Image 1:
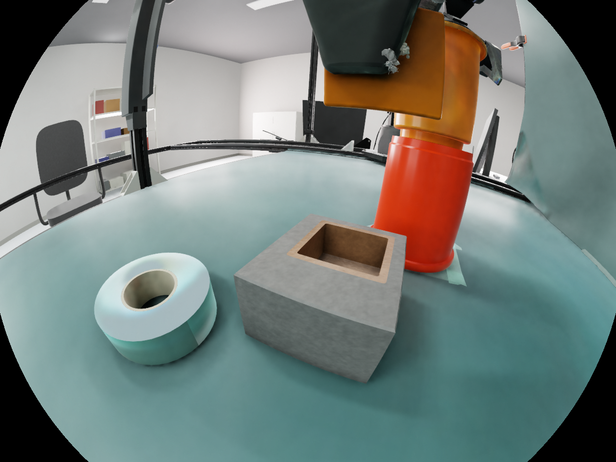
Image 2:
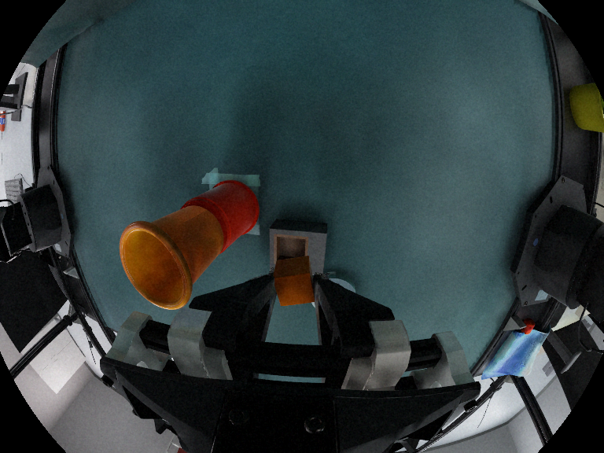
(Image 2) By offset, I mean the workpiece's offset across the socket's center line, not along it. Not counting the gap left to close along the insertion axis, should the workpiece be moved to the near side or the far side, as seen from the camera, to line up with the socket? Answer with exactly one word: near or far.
far
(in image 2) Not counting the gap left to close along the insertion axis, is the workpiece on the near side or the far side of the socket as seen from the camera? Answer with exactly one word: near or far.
near
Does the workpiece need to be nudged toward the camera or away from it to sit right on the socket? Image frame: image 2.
Away from it
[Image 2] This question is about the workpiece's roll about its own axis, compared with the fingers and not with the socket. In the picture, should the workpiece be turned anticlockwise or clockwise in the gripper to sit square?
clockwise
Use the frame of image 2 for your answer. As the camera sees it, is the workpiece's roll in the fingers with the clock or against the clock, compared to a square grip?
against the clock
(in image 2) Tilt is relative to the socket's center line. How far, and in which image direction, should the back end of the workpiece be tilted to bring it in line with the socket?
6° to the left
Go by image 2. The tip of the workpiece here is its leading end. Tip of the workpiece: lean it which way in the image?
Right
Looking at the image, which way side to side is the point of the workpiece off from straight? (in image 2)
Left
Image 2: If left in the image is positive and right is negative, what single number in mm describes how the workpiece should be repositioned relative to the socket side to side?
+9 mm
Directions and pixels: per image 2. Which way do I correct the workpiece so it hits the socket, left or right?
left
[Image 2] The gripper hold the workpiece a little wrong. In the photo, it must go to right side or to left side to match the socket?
Left side
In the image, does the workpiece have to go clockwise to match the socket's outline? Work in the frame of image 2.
Yes.
